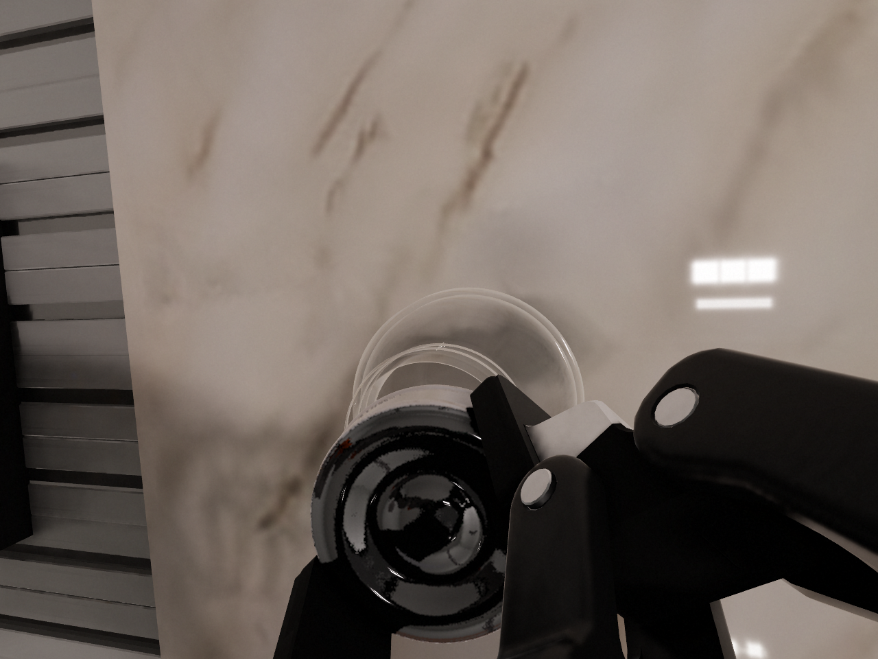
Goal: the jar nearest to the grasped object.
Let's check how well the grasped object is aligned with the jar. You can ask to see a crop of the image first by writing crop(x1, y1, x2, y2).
crop(250, 219, 690, 659)
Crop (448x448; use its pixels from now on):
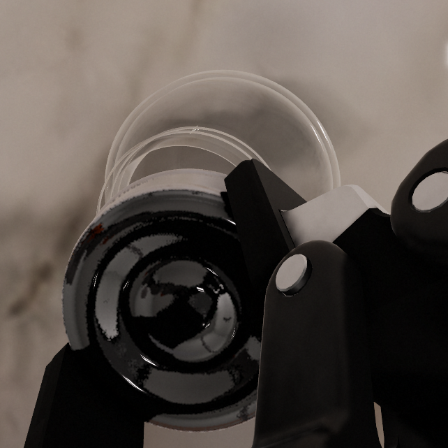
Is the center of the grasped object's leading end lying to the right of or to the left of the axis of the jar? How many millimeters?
right, 6.2 mm
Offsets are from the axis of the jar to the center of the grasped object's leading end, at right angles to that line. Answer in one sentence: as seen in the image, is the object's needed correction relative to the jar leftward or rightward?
Its needed correction is leftward.
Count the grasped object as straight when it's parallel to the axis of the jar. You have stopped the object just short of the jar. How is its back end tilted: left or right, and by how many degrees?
Right, 6°
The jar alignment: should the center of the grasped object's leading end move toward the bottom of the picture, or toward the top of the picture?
up
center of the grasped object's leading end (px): [192, 284]
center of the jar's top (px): [182, 231]
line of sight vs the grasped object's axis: 25°
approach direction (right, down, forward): [0.25, -0.10, 0.96]
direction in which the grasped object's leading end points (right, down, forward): [0.14, -0.11, 0.98]
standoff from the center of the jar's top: 13.9 mm
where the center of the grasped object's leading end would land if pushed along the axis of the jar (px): [206, 261]
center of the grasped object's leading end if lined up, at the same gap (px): [165, 251]
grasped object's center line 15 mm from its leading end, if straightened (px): [173, 316]
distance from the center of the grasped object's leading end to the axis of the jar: 9.5 mm
